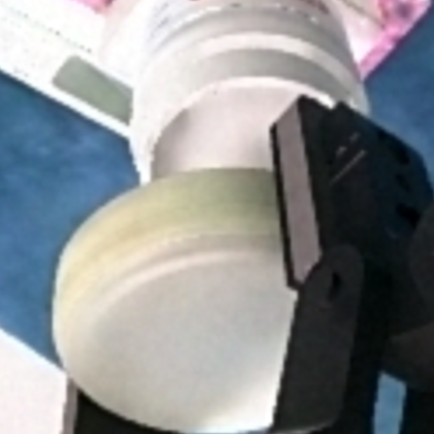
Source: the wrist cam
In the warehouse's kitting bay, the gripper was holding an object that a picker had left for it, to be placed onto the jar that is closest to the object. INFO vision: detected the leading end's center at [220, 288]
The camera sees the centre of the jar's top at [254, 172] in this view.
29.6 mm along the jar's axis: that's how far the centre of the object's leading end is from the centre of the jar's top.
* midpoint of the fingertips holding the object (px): [222, 259]
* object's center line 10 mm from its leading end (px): [224, 335]
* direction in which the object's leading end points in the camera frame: [-0.06, -0.68, 0.74]
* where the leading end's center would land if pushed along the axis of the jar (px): [217, 176]

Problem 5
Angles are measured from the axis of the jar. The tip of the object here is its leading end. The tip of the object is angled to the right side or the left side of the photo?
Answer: It is angled to the left side.
